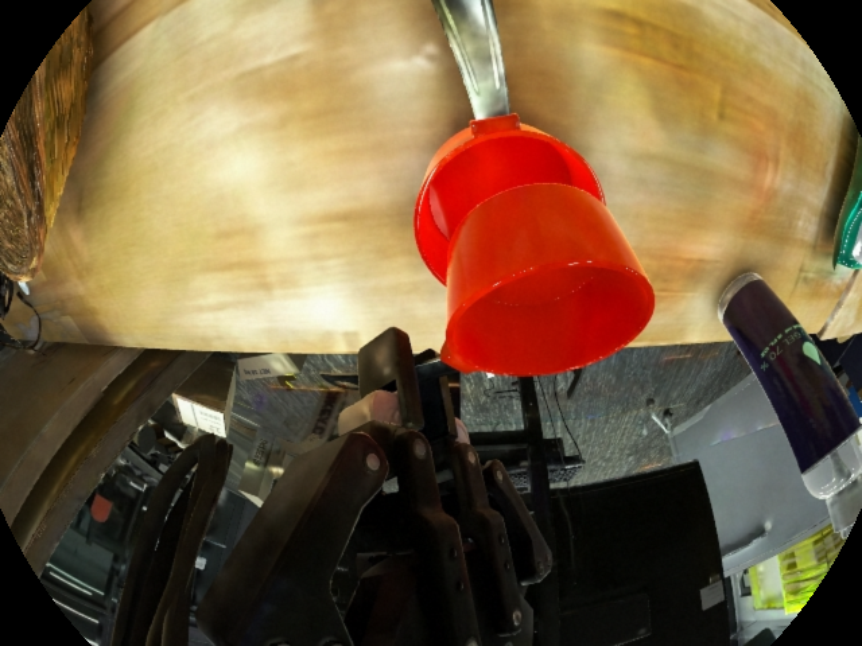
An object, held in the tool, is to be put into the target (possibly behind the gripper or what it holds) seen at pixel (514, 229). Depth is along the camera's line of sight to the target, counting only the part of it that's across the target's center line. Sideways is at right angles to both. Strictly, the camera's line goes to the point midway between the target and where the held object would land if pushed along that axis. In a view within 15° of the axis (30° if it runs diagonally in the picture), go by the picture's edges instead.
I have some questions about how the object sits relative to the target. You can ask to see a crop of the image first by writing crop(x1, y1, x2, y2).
crop(310, 60, 640, 390)
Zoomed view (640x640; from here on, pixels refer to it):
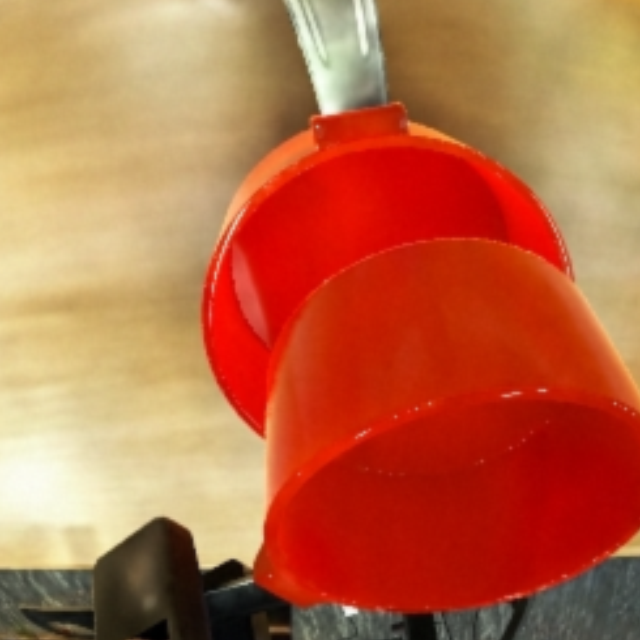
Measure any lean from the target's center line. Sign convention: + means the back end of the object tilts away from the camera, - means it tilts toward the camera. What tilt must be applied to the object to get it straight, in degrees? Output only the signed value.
-15
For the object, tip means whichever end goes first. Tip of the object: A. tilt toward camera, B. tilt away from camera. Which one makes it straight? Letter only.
B
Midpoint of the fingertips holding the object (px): (177, 569)
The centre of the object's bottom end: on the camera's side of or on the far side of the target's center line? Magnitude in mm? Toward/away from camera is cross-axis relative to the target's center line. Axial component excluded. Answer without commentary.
5 mm to the far side
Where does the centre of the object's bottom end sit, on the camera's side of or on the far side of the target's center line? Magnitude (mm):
5 mm to the far side
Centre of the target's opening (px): (396, 328)
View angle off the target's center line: 28 degrees
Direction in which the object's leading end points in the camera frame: [0.00, -0.85, 0.53]
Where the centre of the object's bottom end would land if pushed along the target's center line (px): (422, 344)
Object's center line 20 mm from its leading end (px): (458, 464)
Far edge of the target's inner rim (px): (447, 459)
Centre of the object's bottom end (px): (435, 373)
